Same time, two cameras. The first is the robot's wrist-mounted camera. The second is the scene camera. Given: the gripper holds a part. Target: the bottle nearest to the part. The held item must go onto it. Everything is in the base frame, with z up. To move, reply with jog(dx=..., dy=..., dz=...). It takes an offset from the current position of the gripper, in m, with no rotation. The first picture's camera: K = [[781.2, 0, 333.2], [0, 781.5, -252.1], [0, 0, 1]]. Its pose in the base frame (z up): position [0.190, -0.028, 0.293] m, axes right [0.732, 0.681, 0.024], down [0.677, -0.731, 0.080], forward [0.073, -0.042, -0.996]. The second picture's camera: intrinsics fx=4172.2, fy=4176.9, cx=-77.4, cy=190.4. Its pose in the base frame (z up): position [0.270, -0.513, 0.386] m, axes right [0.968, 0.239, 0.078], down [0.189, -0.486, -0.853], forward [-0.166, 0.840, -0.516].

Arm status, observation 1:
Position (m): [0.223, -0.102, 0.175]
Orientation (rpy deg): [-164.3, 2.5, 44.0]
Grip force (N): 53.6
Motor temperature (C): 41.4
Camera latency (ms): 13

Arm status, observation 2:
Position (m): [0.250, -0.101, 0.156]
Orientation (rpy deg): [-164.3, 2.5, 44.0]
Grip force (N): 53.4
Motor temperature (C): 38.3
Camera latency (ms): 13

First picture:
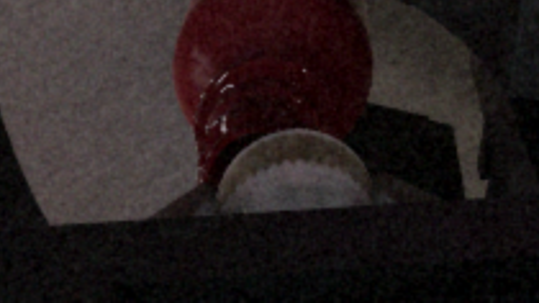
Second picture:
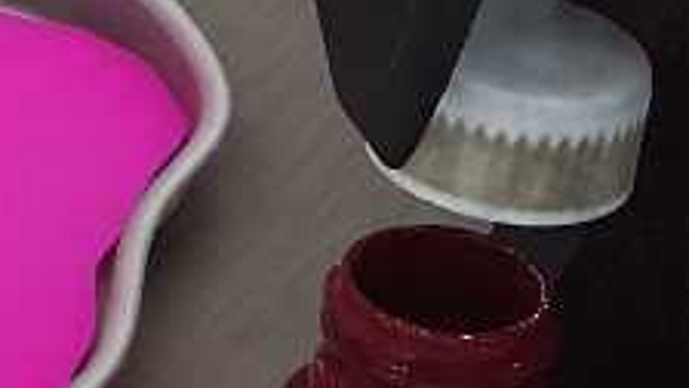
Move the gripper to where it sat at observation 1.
jog(dx=-0.027, dy=-0.001, dz=0.019)
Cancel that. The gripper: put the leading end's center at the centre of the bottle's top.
jog(dx=-0.003, dy=-0.007, dz=-0.012)
